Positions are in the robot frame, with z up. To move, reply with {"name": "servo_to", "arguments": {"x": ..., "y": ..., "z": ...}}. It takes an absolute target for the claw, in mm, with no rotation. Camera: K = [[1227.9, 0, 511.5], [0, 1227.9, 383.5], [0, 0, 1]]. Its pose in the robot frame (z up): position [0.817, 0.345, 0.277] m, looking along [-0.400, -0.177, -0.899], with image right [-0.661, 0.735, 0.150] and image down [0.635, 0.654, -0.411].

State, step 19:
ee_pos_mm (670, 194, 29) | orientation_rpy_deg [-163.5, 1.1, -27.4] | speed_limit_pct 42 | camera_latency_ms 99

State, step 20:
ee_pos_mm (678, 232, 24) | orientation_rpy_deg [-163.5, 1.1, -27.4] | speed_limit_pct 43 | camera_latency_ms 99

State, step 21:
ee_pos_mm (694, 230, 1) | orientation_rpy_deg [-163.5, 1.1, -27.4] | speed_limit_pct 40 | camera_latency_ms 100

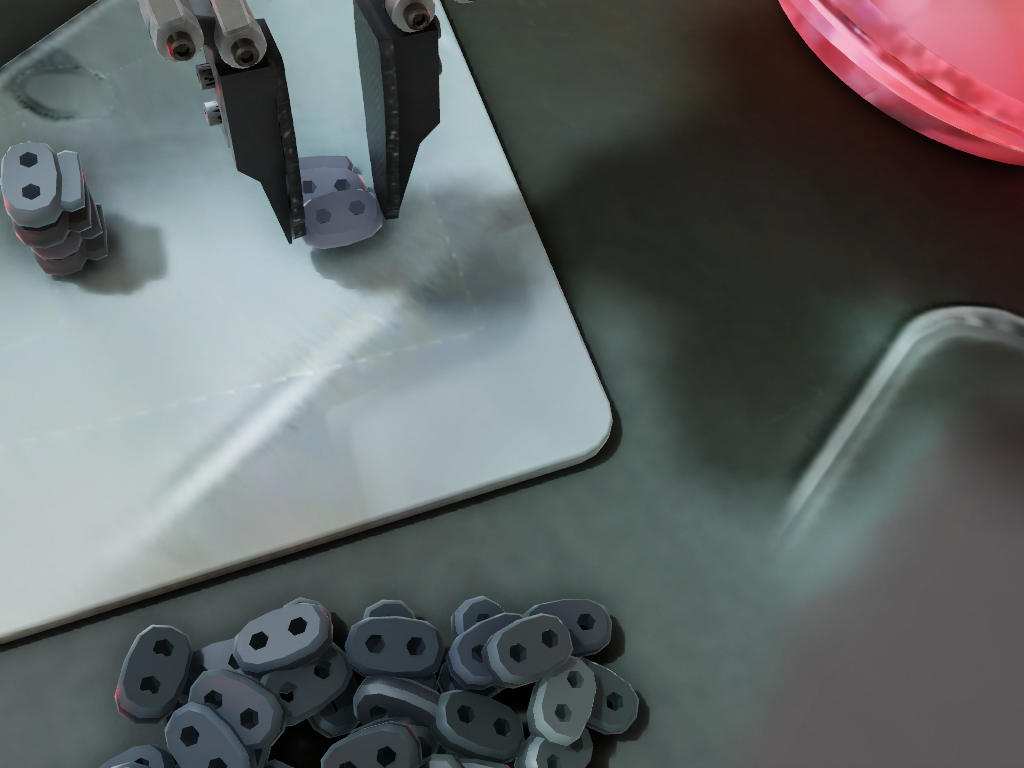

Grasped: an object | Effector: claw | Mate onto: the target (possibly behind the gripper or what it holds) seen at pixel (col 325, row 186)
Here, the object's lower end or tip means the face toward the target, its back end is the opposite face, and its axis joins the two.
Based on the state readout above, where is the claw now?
(694, 230, 1)
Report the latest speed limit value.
40%
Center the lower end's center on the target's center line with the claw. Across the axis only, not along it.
{"name": "servo_to", "arguments": {"x": 687, "y": 218, "z": 1}}
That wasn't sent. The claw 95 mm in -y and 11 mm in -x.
{"name": "servo_to", "arguments": {"x": 683, "y": 135, "z": 1}}
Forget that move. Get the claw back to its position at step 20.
{"name": "servo_to", "arguments": {"x": 678, "y": 232, "z": 24}}
